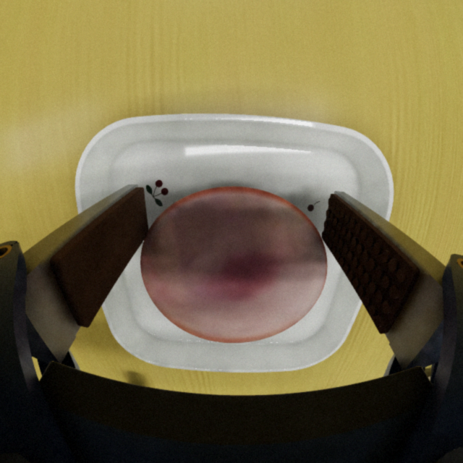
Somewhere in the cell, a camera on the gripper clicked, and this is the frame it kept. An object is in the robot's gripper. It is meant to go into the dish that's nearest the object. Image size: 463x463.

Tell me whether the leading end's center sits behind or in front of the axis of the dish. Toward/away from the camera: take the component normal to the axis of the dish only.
In front

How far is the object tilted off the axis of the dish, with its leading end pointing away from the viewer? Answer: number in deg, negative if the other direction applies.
-3

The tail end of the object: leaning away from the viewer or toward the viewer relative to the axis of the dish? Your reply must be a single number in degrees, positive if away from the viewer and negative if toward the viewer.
3
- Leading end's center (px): (233, 279)
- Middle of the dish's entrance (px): (232, 285)
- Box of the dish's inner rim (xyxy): [74, 131, 398, 365]
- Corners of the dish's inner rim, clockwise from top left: (74, 131), (398, 145), (329, 365), (125, 358)
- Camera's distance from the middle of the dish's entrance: 11.2 cm
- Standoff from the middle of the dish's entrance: 3 mm
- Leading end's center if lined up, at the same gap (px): (232, 289)
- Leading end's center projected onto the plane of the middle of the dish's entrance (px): (233, 275)
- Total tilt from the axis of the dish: 3°
